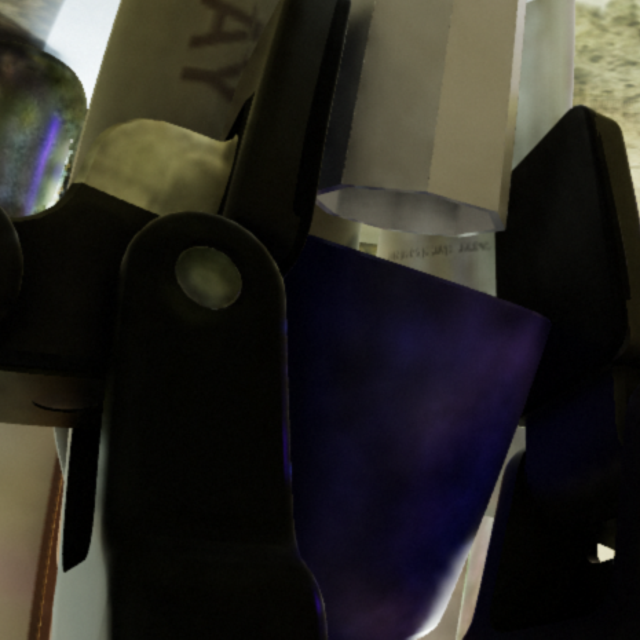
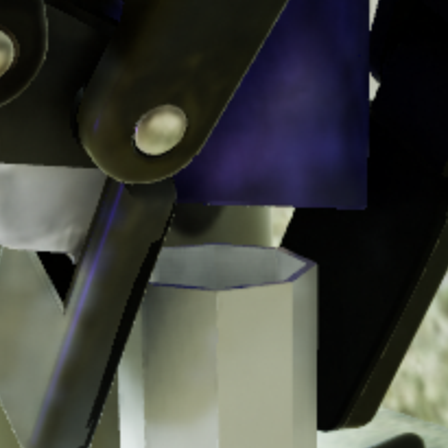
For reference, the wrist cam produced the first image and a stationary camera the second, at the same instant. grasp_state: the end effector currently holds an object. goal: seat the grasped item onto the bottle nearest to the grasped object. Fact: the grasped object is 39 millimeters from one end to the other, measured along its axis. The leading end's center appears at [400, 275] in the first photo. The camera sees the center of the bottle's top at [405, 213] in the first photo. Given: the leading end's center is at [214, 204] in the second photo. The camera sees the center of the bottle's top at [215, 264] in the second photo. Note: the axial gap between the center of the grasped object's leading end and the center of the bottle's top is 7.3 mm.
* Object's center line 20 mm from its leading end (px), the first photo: [342, 439]
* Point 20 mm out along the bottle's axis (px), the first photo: [380, 384]
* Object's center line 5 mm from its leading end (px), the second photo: [215, 162]
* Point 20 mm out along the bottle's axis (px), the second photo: [213, 95]
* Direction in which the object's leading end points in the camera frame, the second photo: [-0.03, 1.00, 0.01]
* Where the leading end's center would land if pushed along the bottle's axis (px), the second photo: [215, 265]
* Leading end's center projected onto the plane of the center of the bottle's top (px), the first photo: [409, 214]

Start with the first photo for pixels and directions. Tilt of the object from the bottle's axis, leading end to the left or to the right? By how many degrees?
11° right

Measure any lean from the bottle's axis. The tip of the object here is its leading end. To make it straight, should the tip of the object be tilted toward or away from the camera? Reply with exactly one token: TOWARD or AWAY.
AWAY

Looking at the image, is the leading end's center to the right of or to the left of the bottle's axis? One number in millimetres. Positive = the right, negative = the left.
0

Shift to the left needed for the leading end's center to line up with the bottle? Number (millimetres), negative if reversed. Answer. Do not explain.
0

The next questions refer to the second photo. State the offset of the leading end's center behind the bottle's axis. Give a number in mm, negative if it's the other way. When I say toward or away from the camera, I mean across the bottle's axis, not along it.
-1
